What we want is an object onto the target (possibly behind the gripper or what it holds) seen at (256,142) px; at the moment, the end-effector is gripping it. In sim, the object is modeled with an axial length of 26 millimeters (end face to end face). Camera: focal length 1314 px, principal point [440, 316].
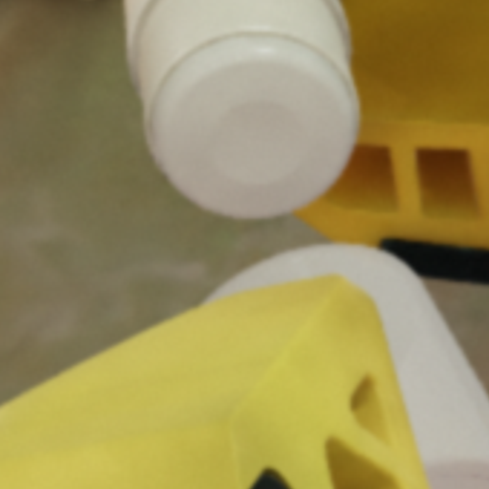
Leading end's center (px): [302, 345]
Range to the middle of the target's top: 13.7 cm
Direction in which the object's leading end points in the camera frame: [-0.38, -0.67, 0.63]
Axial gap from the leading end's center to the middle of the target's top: 22.3 mm
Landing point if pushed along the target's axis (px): [279, 213]

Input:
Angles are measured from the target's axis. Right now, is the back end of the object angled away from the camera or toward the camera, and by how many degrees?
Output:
Away from the camera, 8 degrees

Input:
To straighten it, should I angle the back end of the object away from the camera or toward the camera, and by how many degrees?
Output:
Toward the camera, 8 degrees

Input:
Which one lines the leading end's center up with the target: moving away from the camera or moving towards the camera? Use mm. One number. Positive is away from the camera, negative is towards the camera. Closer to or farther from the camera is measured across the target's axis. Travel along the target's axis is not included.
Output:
-9.1

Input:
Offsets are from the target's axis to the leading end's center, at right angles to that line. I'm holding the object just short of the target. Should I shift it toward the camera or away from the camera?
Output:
I should shift it toward the camera.
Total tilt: 14°
